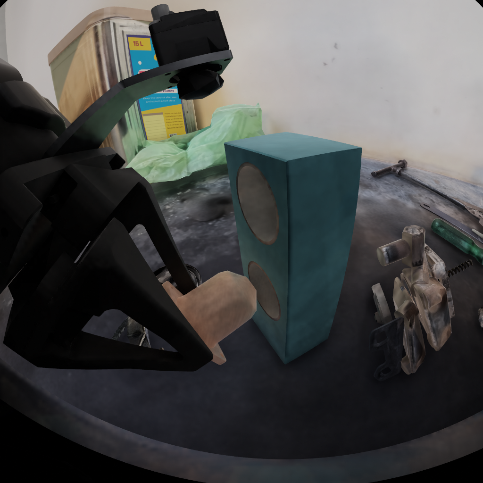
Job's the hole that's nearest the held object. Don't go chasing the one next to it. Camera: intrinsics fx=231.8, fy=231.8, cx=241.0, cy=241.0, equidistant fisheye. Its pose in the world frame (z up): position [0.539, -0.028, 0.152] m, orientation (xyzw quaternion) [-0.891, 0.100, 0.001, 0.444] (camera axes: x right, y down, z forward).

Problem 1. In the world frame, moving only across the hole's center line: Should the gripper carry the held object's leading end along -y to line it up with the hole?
yes
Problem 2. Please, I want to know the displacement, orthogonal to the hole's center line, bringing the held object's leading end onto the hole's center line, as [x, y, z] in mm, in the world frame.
[1.4, -5.0, -4.1]
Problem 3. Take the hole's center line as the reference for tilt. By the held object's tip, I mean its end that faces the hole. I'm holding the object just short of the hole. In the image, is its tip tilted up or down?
Up
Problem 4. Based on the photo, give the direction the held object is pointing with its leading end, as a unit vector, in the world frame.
[0.91, 0.27, 0.32]
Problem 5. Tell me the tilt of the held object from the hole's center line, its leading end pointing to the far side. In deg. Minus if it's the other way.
-15
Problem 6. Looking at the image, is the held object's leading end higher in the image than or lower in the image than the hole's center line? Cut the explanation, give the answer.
higher
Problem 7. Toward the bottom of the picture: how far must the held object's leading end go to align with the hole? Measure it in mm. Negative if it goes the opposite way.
6.6
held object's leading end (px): (251, 283)
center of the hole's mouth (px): (263, 291)
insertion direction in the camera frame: [0.89, -0.33, 0.30]
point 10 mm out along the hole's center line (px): (246, 298)
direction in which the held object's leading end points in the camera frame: [0.81, -0.58, 0.10]
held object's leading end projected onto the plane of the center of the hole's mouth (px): (258, 280)
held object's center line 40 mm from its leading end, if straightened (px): (182, 312)
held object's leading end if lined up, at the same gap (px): (256, 294)
